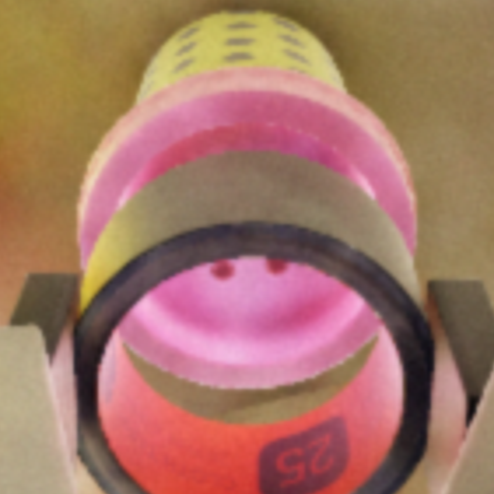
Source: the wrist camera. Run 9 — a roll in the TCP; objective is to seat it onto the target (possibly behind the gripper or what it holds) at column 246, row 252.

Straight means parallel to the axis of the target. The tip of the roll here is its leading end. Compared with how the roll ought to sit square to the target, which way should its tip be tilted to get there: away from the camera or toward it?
Toward it

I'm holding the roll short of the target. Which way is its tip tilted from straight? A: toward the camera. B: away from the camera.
B
